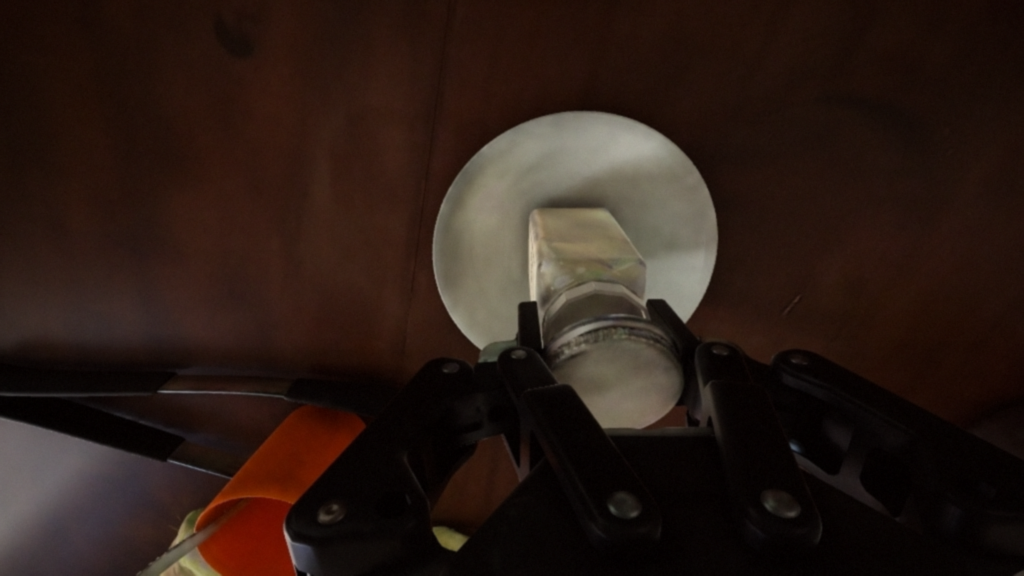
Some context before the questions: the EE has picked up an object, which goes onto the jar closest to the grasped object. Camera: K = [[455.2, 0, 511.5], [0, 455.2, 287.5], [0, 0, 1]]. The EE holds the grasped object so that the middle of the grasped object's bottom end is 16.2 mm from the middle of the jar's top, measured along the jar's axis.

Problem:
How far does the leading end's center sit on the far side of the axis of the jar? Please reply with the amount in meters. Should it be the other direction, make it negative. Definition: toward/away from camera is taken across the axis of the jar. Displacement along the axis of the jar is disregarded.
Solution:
0.000
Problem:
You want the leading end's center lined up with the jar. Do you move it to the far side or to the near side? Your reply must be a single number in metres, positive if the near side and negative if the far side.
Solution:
0.000
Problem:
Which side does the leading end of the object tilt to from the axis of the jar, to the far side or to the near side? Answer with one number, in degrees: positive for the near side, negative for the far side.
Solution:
9.8
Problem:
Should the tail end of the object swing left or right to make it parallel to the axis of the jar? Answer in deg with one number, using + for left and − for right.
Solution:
-3.6
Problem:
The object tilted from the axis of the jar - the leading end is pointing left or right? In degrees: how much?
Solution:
Right, 3.6°
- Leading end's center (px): (606, 367)
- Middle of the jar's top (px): (598, 339)
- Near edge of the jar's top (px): (583, 292)
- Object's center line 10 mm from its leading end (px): (612, 392)
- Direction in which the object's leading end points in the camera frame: [0.00, -0.58, 0.82]
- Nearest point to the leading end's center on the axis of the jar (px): (607, 366)
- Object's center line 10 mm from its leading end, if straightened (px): (612, 387)
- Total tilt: 10.5°
